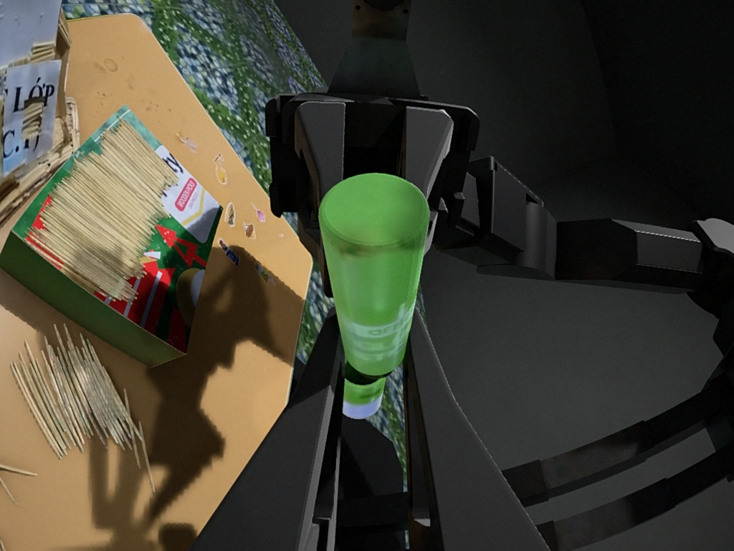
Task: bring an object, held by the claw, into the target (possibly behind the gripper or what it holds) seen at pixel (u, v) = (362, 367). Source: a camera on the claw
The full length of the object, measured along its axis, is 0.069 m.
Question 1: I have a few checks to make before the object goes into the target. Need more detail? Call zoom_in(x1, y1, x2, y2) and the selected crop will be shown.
zoom_in(250, 190, 550, 490)
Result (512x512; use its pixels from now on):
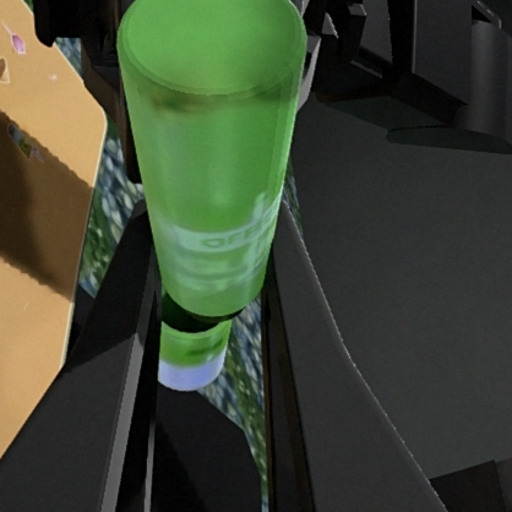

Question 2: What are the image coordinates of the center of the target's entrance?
[191, 302]

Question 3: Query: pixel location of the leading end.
[213, 287]

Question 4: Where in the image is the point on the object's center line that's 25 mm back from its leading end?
[213, 229]

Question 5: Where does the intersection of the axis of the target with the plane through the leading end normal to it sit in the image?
[194, 264]

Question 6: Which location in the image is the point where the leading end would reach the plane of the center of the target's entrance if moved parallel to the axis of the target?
[208, 324]

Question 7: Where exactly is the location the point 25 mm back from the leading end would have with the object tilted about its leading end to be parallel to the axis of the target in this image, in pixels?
[226, 195]

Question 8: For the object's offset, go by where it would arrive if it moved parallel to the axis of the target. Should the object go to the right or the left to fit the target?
It should go to the left.

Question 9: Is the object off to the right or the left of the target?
It's off to the right.

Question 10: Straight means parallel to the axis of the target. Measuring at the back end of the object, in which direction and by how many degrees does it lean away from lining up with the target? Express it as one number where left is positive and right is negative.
+4°

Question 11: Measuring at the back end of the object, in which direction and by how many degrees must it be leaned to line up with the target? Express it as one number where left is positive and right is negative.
-4°

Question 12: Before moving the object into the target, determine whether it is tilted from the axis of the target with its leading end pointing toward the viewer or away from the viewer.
away

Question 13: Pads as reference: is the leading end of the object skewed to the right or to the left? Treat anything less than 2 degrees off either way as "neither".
neither

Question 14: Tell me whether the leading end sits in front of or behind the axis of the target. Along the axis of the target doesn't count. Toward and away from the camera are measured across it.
in front

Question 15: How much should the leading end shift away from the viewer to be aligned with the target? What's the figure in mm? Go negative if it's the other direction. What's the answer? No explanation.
+5

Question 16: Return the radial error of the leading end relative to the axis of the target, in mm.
7 mm
